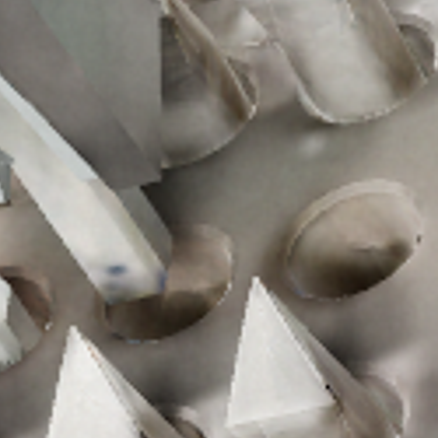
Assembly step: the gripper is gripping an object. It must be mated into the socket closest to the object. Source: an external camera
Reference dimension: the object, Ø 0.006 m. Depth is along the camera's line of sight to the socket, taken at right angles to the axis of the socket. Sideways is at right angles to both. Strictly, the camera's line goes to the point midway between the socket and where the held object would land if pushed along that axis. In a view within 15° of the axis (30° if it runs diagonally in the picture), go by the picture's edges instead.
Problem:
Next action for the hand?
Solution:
Tilt the object's top 2 degrees further from the camera, pivoting on its bottom. Shift the object 2.5 mm nearer to the camera. Then guide it straight in.
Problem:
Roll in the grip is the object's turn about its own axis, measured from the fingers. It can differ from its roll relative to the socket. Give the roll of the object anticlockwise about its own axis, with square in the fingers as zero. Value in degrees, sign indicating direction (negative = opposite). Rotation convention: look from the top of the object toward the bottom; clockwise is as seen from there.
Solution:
-1
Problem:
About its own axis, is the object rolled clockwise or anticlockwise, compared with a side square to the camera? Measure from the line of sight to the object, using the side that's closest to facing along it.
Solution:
clockwise
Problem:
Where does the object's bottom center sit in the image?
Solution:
(143, 270)
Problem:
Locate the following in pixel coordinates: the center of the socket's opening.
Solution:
(165, 282)
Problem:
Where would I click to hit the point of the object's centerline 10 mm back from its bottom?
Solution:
(93, 196)
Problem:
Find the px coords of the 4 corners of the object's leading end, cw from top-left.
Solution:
(115, 251), (179, 236), (173, 290), (108, 305)
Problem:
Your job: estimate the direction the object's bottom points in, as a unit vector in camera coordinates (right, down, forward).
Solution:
[0.37, 0.60, 0.71]
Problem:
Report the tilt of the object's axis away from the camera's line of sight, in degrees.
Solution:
48
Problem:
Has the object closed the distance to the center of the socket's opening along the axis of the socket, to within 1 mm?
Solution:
yes
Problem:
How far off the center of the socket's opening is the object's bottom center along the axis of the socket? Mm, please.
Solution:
0.3 mm
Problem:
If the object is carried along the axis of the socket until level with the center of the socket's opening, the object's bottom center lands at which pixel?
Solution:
(145, 273)
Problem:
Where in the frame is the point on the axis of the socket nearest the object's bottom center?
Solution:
(163, 280)
